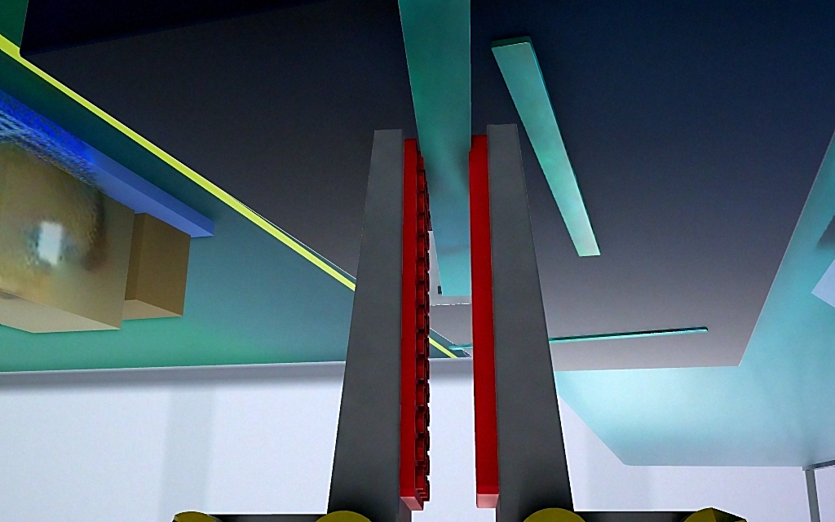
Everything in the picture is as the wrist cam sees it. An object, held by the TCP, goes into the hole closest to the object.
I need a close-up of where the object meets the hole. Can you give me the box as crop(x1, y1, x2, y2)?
crop(400, 250, 520, 370)
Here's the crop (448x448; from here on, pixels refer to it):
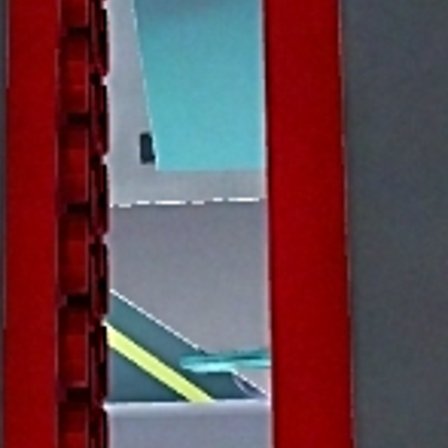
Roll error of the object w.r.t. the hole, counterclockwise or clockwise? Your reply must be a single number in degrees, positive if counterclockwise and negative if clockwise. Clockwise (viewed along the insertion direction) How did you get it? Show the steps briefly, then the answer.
Across its leading end, its midline runs from (156, 161) to (266, 158)
Matched to the hole, that would run from (156, 161) to (266, 158)
So it's rolled about 0°
So: 0
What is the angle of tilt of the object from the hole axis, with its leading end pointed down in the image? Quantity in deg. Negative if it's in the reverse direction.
14
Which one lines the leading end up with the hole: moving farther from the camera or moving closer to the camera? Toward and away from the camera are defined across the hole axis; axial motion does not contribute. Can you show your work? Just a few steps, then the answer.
Leading end at (211, 159), hole at (195, 146)
Gap along the axis ≈ 12.7 mm
Pushed straight in, it lands at (252, 145)
Its miss has a component of 54.9 px closer to the camera
Scale that way ≈ 12.49 px/mm
Offset = 54.9 / 12.49 = 4.4 mm
So: farther
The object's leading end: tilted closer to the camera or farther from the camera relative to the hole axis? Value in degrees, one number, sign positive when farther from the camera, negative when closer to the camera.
19
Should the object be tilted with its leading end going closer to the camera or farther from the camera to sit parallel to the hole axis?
closer
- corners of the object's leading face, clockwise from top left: (156, 150), (266, 147), (267, 168), (157, 171)
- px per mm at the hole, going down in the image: 12.9
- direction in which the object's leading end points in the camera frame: [0.07, 0.28, 0.96]
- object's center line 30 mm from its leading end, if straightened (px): (93, 200)
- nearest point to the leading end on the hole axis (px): (151, 160)
